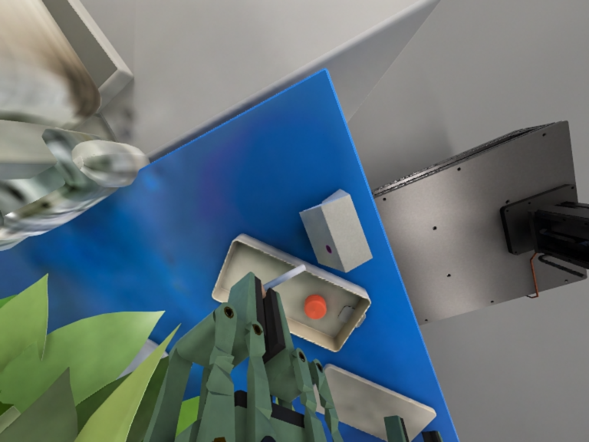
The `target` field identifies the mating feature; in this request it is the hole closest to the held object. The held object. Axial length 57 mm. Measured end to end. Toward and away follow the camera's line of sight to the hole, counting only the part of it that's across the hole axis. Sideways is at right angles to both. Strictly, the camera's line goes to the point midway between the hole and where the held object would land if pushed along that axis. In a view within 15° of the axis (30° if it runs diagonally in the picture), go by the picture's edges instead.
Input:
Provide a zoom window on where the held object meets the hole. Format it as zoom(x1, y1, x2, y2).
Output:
zoom(260, 200, 360, 300)
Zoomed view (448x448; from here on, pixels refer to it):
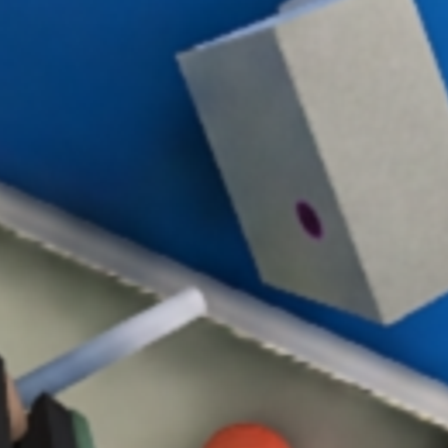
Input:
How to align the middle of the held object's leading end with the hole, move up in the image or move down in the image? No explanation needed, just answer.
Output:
up
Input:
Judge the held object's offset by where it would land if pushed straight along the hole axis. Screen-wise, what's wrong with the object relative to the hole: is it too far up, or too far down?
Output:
It's too far down on the screen.
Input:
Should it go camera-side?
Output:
Yes.
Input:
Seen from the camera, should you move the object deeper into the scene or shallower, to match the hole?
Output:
Shallower
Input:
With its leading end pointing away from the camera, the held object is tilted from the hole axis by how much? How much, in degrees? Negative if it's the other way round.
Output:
-1
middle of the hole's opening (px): (309, 219)
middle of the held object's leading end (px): (201, 298)
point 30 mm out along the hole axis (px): (178, 284)
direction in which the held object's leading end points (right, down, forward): [0.88, -0.37, 0.31]
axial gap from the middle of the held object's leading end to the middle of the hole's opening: 23.1 mm
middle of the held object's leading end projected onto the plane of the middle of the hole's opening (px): (293, 251)
